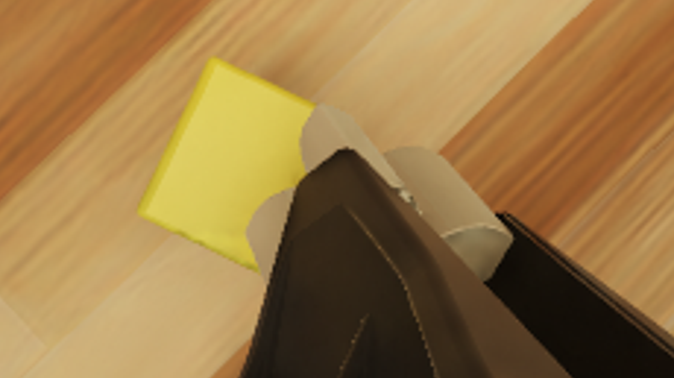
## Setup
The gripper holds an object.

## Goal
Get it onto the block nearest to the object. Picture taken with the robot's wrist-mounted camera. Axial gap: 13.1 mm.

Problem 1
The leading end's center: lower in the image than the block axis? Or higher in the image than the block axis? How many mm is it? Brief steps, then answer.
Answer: Leading end at (346, 195), block at (248, 170)
Gap along the axis ≈ 13.1 mm
Pushed straight on, it lands at (343, 188)
Its miss has a component of 18.6 px down in the image
Scale that way ≈ 6.12 px/mm
Offset = 18.6 / 6.12 = 3.0 mm
Answer: 3.0 mm lower

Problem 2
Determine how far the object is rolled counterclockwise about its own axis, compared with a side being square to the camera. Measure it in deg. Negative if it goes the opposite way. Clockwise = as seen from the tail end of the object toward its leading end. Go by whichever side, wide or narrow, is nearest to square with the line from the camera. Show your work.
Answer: Across its leading end, its midline runs from (308, 260) to (385, 128)
Square to the camera, that would run from (279, 239) to (411, 152)
So it's rolled about 31° counterclockwise
Answer: 31

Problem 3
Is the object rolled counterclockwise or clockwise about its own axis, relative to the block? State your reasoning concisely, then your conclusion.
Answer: Across its leading end, its midline runs from (308, 260) to (385, 128)
Matched to the block, that would run from (310, 261) to (382, 128)
So it's rolled about 2° clockwise
Answer: clockwise

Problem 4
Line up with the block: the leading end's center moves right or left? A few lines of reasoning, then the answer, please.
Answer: Leading end at (346, 195), block at (248, 170)
Gap along the axis ≈ 13.1 mm
Pushed straight on, it lands at (343, 188)
Its miss has a component of 94.7 px right
Scale that way ≈ 6.06 px/mm
Offset = 94.7 / 6.06 = 15.6 mm
Answer: left

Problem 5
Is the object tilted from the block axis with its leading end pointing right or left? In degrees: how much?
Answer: Hard to tell from this view: probably between 30° left and 25° right. A closer look or another angle would help.

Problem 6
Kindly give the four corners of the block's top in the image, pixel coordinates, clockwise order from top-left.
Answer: (210, 53), (362, 125), (287, 288), (133, 215)

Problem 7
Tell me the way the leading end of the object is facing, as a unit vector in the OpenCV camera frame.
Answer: [-0.27, -0.30, 0.92]
